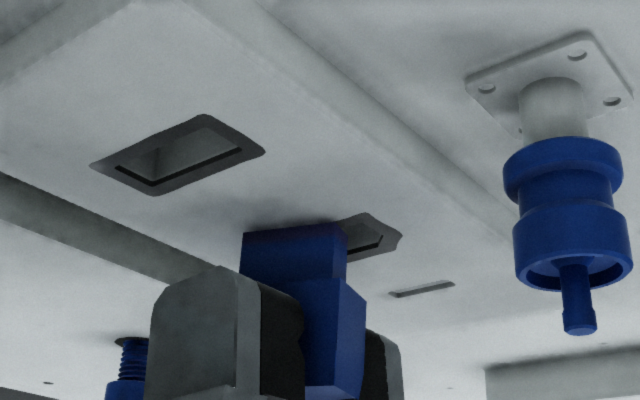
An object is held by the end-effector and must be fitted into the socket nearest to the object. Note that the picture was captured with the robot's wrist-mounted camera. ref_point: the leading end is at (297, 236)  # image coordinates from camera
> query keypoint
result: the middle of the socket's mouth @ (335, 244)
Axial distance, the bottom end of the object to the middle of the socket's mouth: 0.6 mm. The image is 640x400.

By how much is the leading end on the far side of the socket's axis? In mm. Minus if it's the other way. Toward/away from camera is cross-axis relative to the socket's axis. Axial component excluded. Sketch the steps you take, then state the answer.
Leading end at (297, 236), socket at (335, 244)
Gap along the axis ≈ 0.6 mm
Pushed straight in, it lands at (297, 233)
Its miss has a component of 10.2 px nearer to the camera
Scale that way ≈ 2.35 px/mm
Offset = 10.2 / 2.35 = 4.3 mm
So: -4.3
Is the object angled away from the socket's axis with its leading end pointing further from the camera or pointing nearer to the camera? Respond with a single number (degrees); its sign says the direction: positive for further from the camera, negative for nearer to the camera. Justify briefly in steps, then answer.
If it were straight, the object would be seen about 66° from end-on
It's seen about 68° from end-on
Its rear end leans 68 - 66 = 2° further from the camera, so its leading end points nearer to the camera
So: -2
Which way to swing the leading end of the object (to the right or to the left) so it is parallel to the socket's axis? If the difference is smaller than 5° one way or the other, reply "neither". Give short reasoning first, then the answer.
Leading end at (297, 236)
10 mm back along its center line: (293, 292)
If it were straight, that would be at (294, 292)
The difference has a component of 1.4 px to the left
At about 6.1 px/mm, that's 1.4 / 6.1 = 0.2 mm
Its rear end leans asin(0.2 / 10) = 1° that way, so its leading end points to the right
So: neither
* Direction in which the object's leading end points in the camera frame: [0.06, -0.90, 0.43]
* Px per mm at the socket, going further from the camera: 2.3
